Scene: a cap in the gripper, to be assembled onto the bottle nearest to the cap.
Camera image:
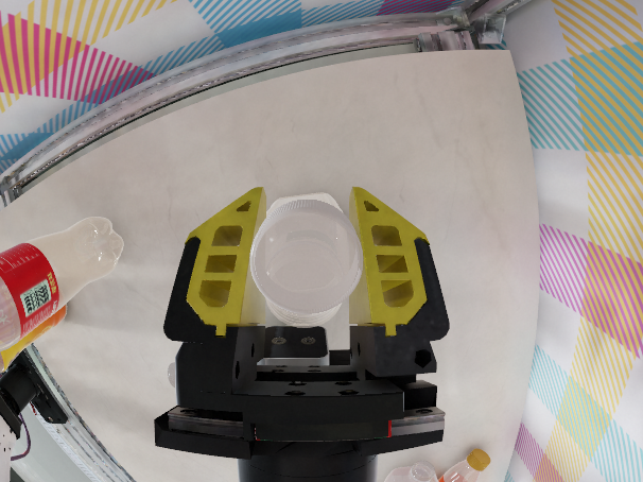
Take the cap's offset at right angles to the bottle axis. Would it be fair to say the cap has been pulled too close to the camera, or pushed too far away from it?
pulled

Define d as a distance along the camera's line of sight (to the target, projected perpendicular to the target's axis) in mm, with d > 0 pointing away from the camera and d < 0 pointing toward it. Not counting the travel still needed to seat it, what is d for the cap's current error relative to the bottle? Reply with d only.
-24.0

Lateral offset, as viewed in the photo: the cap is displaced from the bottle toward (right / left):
Right

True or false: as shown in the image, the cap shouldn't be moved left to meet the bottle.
False
